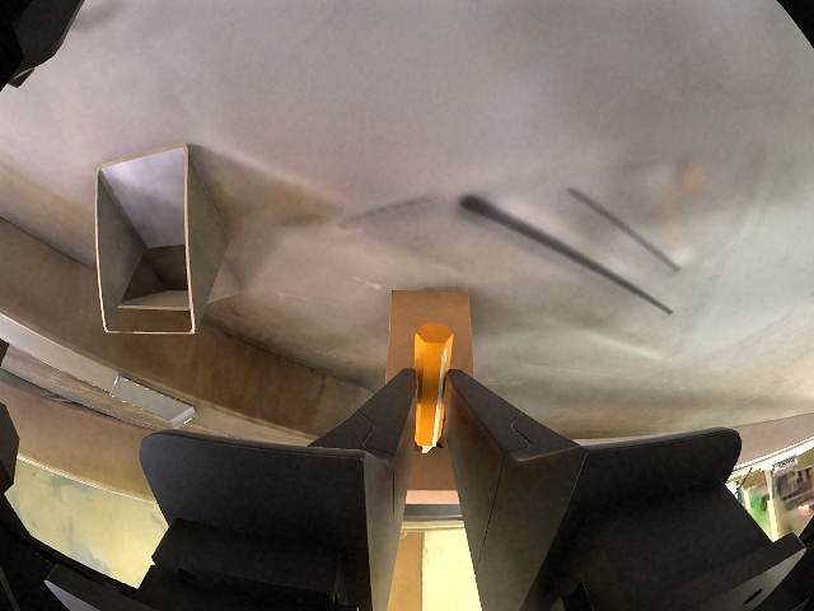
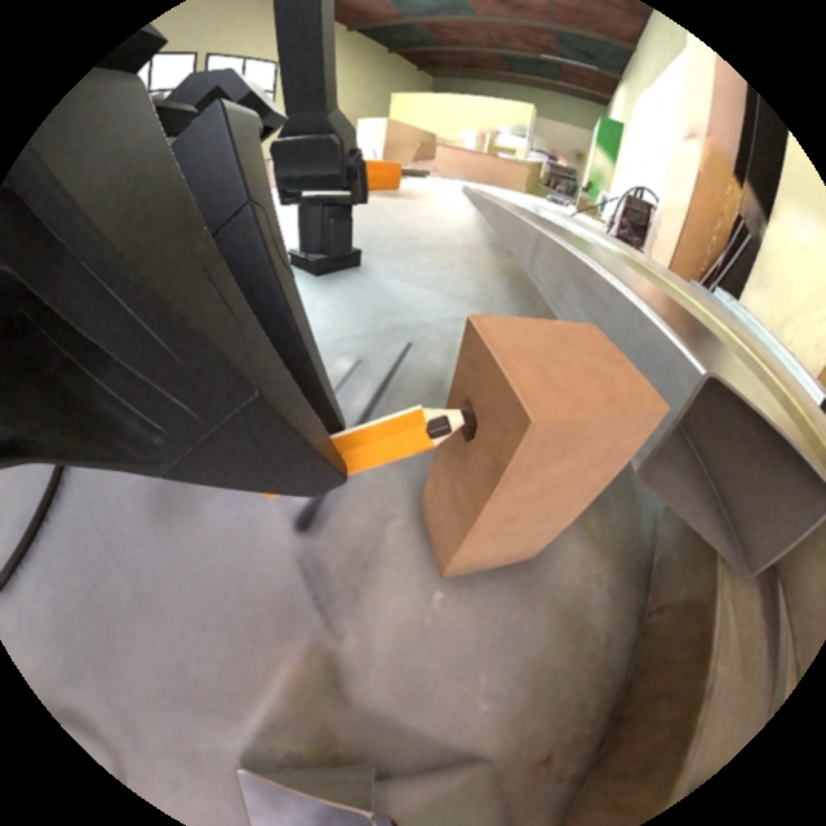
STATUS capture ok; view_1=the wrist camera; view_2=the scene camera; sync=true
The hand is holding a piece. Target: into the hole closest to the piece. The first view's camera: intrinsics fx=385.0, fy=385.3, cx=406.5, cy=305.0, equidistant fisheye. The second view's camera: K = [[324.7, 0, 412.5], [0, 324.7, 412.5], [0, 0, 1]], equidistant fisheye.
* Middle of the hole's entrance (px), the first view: (437, 434)
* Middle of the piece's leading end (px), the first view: (424, 453)
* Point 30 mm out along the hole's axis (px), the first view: (444, 405)
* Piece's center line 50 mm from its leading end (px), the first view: (434, 339)
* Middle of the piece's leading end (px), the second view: (473, 412)
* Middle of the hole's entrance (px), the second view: (467, 420)
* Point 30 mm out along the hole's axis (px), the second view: (341, 429)
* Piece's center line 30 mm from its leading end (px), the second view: (344, 455)
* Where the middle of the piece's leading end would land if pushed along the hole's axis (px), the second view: (482, 412)
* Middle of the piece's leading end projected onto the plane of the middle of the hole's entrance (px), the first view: (423, 454)

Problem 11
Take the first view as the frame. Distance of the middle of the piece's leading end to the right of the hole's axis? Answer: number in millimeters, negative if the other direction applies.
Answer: -3

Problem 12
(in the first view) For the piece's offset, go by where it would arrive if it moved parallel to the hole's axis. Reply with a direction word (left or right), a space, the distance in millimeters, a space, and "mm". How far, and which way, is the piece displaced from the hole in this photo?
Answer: left 3 mm

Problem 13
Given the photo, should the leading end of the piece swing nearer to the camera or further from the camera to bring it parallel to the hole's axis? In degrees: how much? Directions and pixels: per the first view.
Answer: Further, 23 deg

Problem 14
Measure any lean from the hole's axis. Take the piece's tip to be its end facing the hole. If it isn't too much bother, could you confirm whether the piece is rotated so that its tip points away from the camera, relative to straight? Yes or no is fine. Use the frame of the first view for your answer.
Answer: No

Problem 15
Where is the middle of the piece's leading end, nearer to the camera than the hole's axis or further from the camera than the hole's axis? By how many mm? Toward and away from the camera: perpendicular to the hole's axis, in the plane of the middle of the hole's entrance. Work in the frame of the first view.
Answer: Nearer, 9 mm

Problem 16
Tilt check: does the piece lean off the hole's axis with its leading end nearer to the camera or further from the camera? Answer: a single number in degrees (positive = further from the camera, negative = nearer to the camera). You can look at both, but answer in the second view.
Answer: -18

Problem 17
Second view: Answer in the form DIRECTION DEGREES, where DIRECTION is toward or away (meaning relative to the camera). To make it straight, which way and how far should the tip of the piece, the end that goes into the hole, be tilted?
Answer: away 18
